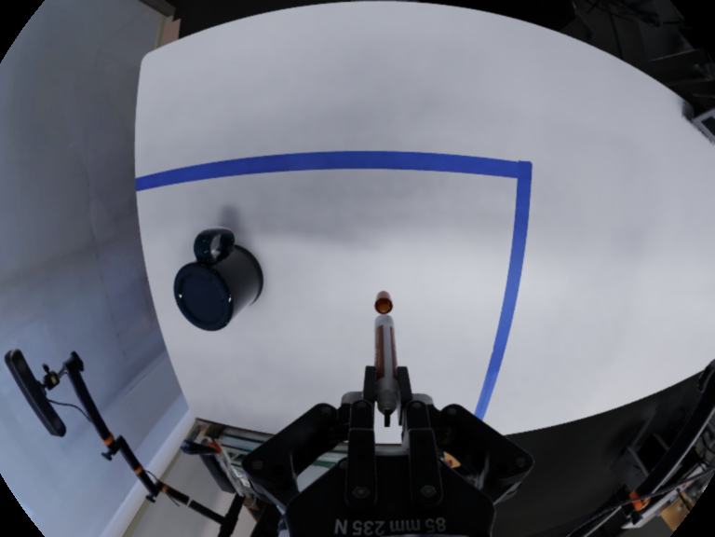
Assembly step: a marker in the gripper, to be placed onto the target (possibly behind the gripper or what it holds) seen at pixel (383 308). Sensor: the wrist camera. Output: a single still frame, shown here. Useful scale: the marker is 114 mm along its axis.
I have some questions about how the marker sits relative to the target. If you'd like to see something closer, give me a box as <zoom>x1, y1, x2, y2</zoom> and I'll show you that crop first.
<zoom>320, 260, 420, 360</zoom>
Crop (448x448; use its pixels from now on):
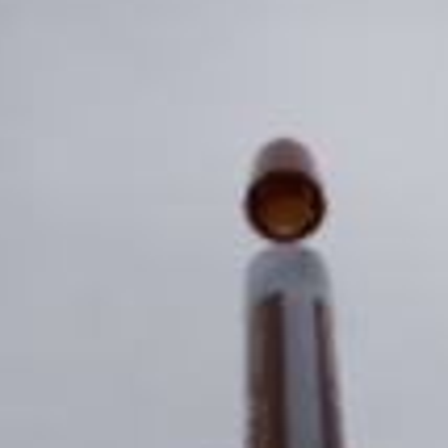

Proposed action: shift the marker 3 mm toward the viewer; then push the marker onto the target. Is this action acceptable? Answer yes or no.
No. Swing the marker's rear end 4 degrees toward the viewer, pivoting on its leading end. Then make that move, and push it straight on.

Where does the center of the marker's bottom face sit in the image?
(287, 279)

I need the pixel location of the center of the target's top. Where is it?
(285, 217)

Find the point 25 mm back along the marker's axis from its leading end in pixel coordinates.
(290, 351)

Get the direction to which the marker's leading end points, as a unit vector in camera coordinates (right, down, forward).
[0.06, -0.36, 0.93]

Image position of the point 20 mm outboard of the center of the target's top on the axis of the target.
(286, 258)

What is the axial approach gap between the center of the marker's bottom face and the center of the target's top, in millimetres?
23

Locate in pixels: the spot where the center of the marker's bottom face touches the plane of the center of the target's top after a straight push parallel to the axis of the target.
(285, 230)

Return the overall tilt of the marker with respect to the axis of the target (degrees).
4
